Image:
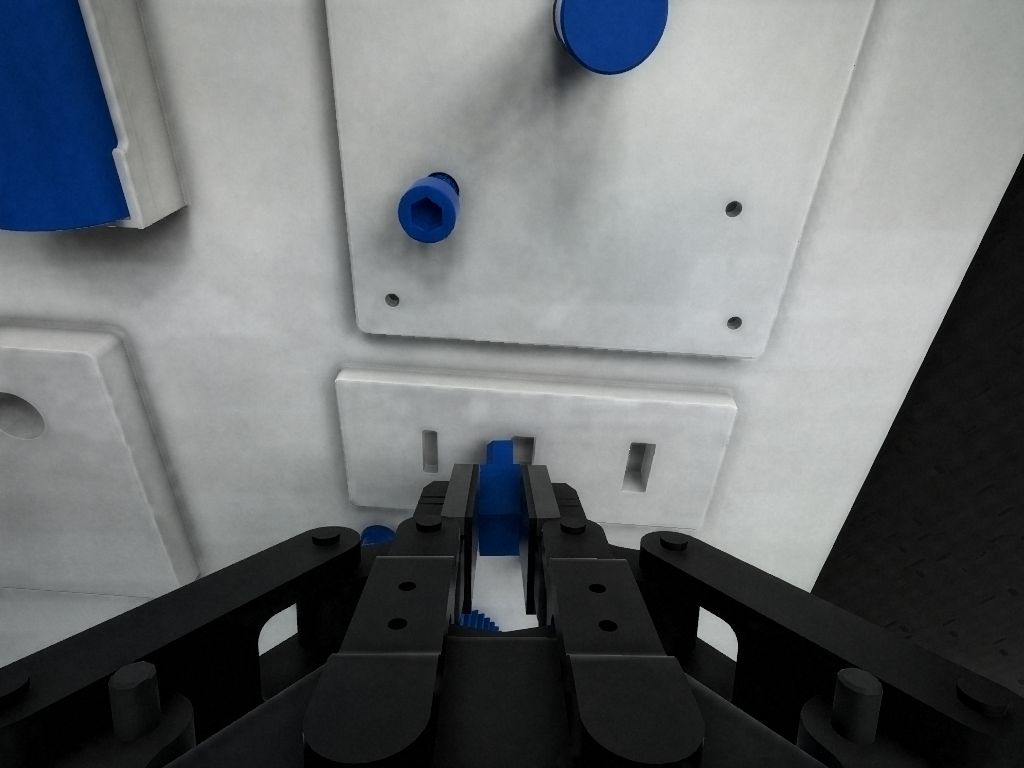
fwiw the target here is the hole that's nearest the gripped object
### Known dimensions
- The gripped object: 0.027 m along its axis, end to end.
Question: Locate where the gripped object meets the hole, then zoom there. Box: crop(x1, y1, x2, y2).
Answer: crop(450, 390, 620, 560)
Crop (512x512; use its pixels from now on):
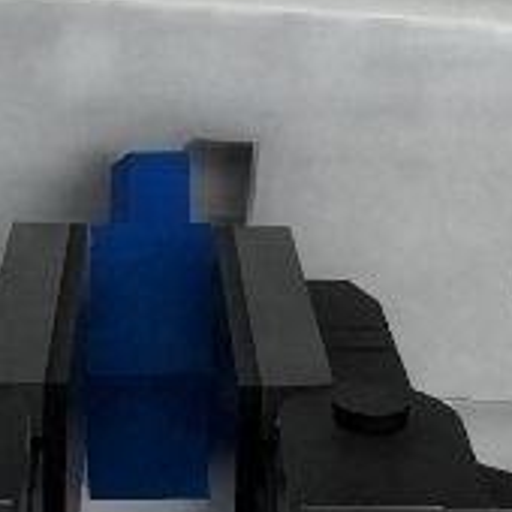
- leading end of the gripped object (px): (151, 205)
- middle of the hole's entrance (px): (203, 213)
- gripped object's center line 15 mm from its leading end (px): (150, 330)
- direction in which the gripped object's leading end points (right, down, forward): [-0.01, -0.70, 0.71]
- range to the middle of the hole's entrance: 18.5 cm
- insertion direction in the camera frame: [0.04, -0.53, 0.85]
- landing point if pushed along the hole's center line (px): (152, 186)
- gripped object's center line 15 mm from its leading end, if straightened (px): (141, 307)

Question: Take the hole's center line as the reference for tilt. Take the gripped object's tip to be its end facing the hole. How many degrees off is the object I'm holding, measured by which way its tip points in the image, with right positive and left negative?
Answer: -4°

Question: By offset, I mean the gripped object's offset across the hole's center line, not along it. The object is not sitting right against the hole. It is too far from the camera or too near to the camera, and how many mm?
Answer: Too near to the camera, by 3 mm.

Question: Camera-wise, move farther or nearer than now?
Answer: Farther

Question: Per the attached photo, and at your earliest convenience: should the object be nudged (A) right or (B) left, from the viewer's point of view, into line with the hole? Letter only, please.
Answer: A

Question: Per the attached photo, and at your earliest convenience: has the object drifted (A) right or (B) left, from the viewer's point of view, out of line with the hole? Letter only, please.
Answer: B

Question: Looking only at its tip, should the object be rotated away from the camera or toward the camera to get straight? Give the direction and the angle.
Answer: Away from the camera, 12°

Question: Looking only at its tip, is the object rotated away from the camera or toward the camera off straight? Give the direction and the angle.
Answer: Toward the camera, 12°
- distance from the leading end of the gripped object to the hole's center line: 6 mm
